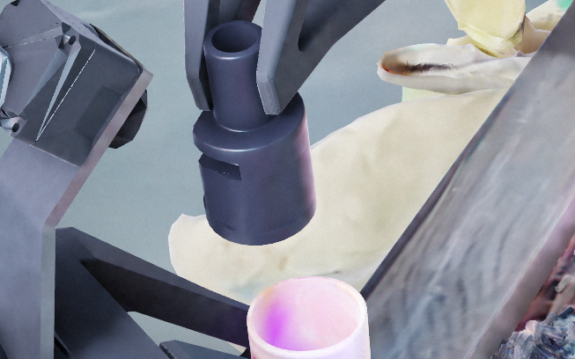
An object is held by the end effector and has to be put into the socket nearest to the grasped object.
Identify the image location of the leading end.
[261, 208]

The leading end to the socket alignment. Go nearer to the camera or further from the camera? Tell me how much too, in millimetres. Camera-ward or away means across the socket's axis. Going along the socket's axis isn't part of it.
Nearer, 2 mm

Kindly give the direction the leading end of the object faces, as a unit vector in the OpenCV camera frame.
[0.10, 0.75, 0.66]

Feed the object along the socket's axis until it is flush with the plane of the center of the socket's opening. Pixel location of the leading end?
[274, 312]

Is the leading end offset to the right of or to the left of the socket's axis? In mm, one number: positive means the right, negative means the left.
-8

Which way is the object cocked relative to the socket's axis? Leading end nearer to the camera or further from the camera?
Further

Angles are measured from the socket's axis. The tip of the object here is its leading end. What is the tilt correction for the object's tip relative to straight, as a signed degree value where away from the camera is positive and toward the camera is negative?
-6°

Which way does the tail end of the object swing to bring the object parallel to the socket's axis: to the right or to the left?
Right

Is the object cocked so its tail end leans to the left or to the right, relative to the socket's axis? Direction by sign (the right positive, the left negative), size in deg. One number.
-2

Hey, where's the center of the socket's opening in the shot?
[306, 313]

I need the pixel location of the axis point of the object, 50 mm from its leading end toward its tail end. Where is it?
[236, 47]

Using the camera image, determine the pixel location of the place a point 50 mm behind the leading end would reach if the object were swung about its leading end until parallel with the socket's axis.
[240, 33]
